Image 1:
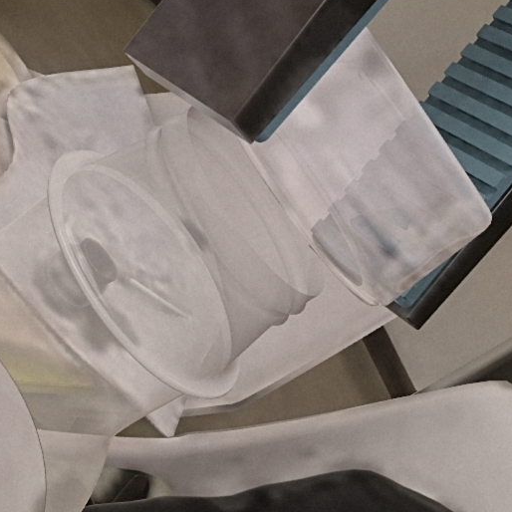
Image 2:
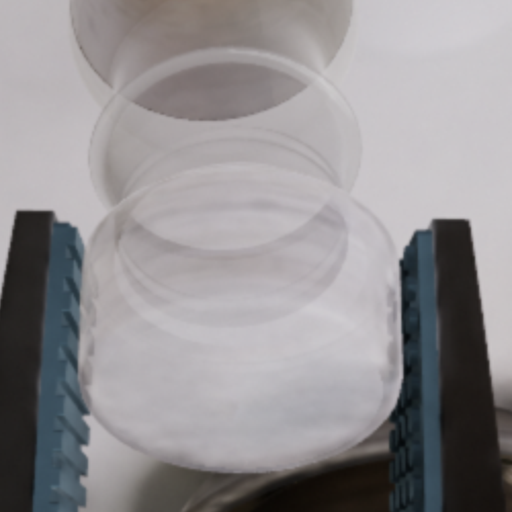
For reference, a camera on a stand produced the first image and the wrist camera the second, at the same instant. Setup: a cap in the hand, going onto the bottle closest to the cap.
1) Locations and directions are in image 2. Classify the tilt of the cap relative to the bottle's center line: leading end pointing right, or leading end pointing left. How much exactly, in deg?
Right, 4 deg
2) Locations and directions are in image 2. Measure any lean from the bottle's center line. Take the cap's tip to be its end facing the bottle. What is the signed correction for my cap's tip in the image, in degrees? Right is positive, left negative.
-4°
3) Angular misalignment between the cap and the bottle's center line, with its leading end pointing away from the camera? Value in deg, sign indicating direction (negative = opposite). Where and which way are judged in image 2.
-4
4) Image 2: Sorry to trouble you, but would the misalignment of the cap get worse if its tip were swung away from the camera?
No
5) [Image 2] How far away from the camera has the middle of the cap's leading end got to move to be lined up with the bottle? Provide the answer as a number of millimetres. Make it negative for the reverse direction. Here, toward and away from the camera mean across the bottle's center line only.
1.6
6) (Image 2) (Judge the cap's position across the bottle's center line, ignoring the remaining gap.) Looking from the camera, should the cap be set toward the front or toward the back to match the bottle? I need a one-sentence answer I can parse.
It should be set toward the back.
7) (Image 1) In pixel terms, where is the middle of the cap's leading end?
[293, 183]
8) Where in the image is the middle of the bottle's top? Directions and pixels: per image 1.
[241, 210]
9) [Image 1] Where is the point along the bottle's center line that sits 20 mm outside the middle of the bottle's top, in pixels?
[357, 132]
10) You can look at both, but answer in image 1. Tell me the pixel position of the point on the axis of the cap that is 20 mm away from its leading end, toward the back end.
[413, 100]
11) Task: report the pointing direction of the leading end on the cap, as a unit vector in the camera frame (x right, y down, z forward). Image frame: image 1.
[-0.82, 0.56, 0.13]
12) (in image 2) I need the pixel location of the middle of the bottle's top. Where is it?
[232, 236]
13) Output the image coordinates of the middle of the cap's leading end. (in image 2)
[240, 272]
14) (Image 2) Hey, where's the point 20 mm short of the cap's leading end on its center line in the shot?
[240, 398]
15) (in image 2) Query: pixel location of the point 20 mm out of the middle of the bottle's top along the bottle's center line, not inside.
[242, 343]
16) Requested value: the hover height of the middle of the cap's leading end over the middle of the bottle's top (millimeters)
8.8 mm
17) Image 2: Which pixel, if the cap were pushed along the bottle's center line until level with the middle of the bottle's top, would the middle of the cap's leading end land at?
[236, 227]
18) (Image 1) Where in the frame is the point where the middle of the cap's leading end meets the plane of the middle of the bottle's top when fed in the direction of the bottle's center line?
[242, 217]
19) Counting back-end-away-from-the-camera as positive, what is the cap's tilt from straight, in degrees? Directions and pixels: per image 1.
6 degrees
